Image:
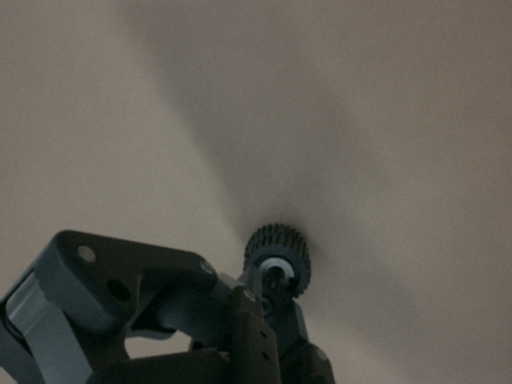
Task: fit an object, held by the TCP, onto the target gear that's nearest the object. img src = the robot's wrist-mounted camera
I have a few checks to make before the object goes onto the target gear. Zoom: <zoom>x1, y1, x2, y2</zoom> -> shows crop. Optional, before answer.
<zoom>190, 190, 360, 360</zoom>
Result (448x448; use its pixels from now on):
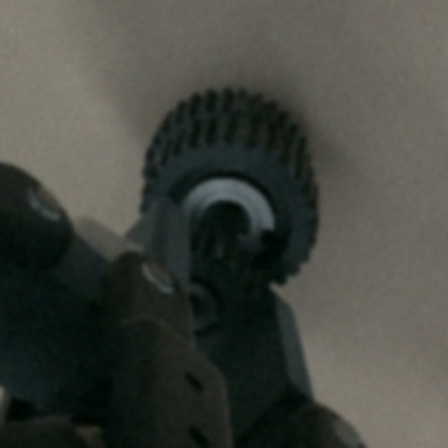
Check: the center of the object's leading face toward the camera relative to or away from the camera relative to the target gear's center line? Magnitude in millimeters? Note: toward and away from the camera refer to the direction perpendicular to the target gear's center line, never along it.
Away, 10.6 mm
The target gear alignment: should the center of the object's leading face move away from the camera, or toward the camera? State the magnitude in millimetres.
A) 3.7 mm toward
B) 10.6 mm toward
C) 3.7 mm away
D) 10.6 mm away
B
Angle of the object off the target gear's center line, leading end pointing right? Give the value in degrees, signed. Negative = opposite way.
0
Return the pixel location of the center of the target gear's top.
[226, 221]
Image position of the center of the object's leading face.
[199, 275]
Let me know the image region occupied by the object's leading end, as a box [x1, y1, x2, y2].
[139, 220, 260, 329]
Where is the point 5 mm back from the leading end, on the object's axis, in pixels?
[195, 291]
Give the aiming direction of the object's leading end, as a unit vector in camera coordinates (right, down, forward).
[0.18, -0.28, 0.94]
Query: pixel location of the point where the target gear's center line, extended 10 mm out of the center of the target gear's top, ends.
[219, 250]
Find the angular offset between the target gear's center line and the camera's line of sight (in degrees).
30 degrees
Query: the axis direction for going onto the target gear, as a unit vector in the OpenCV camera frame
[0.17, -0.28, 0.95]
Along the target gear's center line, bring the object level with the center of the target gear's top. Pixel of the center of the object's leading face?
[201, 267]
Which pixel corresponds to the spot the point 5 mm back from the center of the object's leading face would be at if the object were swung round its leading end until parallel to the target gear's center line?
[195, 291]
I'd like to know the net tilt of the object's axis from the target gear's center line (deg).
0 degrees
